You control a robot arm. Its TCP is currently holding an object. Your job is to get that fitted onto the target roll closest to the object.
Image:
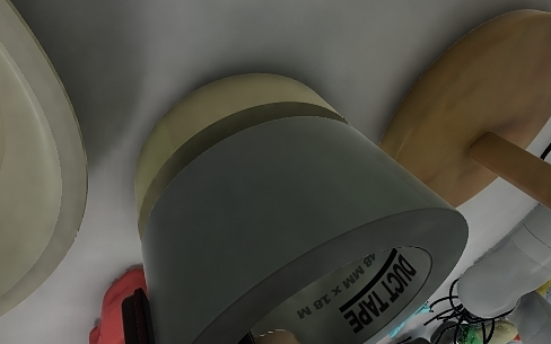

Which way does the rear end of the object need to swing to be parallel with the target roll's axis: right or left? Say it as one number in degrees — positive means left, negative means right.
0
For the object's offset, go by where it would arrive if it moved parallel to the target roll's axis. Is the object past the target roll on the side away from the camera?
No
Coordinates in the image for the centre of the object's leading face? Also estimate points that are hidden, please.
[273, 226]
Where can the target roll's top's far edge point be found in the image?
[295, 262]
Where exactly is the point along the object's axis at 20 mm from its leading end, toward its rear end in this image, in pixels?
[295, 263]
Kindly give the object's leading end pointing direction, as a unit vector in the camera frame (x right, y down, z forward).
[-0.41, -0.60, 0.68]
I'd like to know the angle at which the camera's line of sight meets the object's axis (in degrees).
54
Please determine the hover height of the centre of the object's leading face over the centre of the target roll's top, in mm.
17.3
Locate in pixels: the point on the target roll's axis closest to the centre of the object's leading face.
[280, 237]
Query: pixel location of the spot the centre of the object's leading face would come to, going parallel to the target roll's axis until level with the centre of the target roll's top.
[258, 200]
